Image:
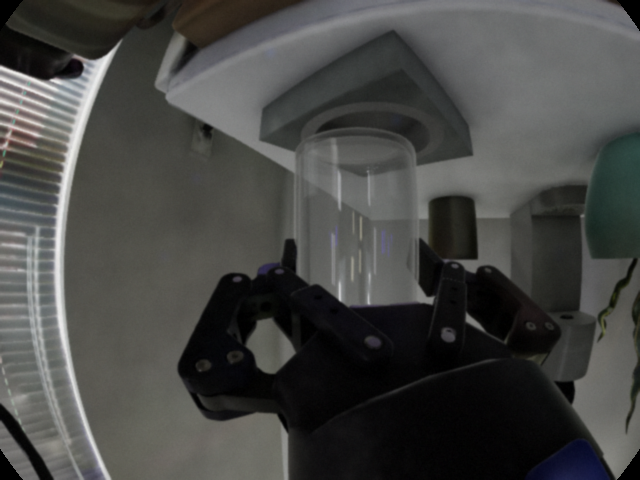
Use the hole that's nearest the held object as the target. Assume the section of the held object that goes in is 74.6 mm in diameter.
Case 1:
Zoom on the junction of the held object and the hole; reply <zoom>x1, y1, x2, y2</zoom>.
<zoom>210, 30, 540, 360</zoom>
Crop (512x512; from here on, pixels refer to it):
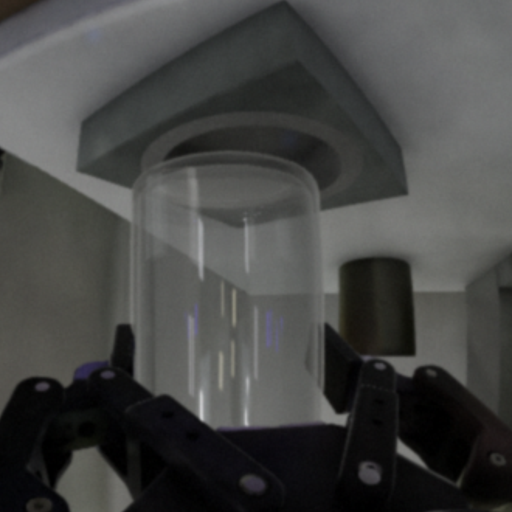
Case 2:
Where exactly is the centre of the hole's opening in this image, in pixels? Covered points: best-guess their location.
(252, 172)
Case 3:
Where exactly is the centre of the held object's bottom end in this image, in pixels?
(224, 180)
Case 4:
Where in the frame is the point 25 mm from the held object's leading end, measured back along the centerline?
(226, 241)
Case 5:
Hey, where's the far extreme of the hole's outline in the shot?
(250, 204)
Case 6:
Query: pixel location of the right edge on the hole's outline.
(340, 174)
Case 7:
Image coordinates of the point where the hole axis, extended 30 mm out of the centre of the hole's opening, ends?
(254, 240)
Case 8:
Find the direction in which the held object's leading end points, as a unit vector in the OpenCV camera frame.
[-0.01, -1.00, -0.03]
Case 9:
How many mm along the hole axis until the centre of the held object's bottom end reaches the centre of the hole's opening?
7 mm
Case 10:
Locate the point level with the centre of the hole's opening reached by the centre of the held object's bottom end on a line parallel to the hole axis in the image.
(224, 166)
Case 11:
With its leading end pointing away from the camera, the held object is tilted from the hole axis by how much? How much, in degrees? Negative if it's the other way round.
-6
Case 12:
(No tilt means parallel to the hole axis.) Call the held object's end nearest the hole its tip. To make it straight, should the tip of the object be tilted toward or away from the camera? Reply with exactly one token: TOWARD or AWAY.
AWAY
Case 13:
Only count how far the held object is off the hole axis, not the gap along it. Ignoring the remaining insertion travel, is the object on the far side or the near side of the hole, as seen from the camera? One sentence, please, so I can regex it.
It is on the near side.
